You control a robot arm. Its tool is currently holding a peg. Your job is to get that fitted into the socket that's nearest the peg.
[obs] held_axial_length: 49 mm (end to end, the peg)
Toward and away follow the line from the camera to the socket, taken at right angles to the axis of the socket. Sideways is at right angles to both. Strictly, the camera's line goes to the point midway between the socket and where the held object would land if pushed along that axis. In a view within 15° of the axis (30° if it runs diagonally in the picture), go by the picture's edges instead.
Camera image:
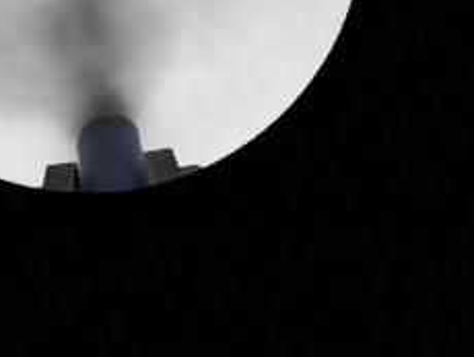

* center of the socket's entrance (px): [108, 142]
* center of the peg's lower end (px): [108, 142]
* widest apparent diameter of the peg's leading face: 64 px
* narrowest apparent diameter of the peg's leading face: 54 px
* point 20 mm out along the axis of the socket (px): [128, 191]
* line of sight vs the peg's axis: 31°
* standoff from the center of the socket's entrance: 2.7 mm
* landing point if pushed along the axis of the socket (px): [106, 136]
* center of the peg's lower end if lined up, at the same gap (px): [111, 148]
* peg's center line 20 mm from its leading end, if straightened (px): [129, 193]
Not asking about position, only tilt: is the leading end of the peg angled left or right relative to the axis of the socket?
right
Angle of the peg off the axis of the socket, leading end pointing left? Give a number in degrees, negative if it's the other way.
-8
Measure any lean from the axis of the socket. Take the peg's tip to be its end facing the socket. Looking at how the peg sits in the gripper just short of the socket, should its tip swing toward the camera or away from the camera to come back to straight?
Its tip should swing 10° toward the camera.
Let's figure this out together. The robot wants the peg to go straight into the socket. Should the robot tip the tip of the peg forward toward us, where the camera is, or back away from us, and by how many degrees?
Forward toward us, 10 degrees.
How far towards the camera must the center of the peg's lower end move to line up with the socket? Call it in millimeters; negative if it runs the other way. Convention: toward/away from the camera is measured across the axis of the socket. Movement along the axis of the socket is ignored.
-2.1
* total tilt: 13°
